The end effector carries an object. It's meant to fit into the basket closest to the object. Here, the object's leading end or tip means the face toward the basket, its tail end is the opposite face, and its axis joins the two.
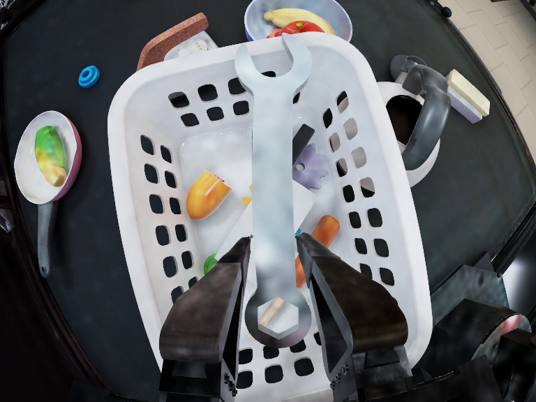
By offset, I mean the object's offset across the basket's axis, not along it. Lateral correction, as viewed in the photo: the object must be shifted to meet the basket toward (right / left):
Left
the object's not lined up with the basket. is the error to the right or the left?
to the right
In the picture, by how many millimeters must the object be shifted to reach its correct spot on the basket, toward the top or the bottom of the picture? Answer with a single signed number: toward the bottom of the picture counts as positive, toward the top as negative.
+24.5 mm
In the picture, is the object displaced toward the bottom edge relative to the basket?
No
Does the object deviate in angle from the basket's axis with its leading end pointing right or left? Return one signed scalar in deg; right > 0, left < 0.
3.5
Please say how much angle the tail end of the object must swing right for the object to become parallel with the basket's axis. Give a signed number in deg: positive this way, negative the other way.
3.5
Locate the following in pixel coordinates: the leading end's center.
(280, 184)
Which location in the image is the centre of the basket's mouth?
(272, 228)
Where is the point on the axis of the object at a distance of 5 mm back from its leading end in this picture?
(280, 183)
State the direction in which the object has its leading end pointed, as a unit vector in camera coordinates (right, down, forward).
[0.03, 0.02, 1.00]
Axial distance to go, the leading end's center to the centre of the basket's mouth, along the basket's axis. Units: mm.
Can't tell exactly when looking along the axis: about 14 to 31 mm. A side view would settle it.
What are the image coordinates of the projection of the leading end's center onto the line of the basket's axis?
(274, 229)
